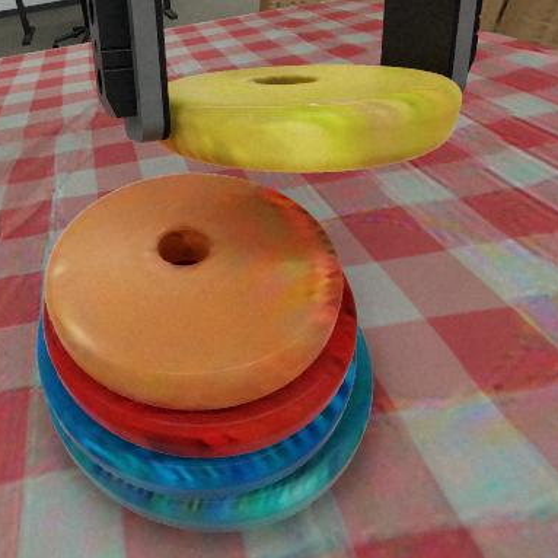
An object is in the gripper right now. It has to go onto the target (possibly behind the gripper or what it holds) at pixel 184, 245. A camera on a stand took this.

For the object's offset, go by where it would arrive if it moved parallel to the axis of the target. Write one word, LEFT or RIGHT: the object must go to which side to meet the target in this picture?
LEFT
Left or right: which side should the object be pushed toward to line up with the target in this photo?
left
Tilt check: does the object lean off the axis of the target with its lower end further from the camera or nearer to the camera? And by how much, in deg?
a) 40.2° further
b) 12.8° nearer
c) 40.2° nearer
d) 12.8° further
b
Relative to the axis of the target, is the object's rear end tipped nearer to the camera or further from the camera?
Further
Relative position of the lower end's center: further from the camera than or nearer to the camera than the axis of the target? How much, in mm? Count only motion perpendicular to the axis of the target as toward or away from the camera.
Further, 23.2 mm
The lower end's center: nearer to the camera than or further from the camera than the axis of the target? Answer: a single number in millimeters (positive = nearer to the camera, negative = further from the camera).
-23.2
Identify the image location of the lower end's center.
(282, 131)
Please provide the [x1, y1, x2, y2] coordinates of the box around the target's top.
[46, 171, 338, 374]
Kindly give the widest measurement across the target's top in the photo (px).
292 px
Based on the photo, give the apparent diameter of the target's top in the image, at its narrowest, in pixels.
202 px
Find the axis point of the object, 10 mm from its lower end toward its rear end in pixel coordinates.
(285, 96)
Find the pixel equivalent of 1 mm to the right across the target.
3.3
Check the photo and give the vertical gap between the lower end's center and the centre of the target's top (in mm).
25.5 mm
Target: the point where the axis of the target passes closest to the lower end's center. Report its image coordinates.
(178, 174)
